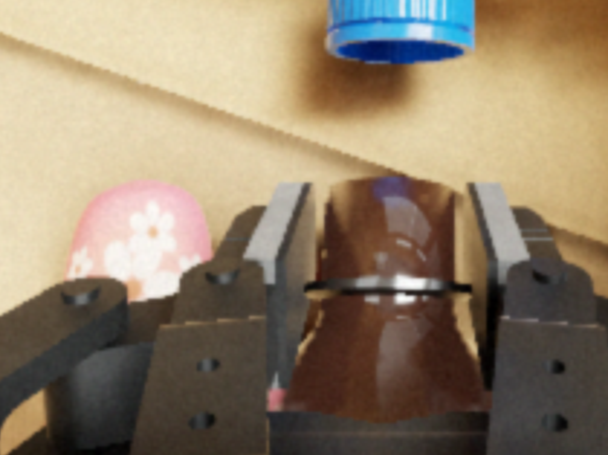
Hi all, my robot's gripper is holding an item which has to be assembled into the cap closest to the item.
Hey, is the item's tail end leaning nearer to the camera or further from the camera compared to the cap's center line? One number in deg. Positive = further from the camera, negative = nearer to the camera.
-12

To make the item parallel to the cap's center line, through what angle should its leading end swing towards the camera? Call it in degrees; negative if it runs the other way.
12

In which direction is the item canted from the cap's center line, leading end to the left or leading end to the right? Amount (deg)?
0 deg

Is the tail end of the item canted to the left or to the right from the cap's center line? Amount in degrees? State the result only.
0 deg

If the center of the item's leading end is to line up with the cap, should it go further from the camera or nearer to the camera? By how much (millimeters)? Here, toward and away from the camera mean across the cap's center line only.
Can't tell exactly from this view: somewhere between 10.0 mm nearer and 4.0 mm further. I'd look again from closer, or from another side.
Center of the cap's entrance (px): [400, 51]
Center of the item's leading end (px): [389, 192]
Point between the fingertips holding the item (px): [389, 241]
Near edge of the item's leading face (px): [389, 176]
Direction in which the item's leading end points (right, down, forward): [0.01, -0.92, 0.40]

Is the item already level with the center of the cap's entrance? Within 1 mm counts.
No
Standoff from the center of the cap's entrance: 27.8 mm
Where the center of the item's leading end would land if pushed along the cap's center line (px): [391, 52]
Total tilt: 12 deg
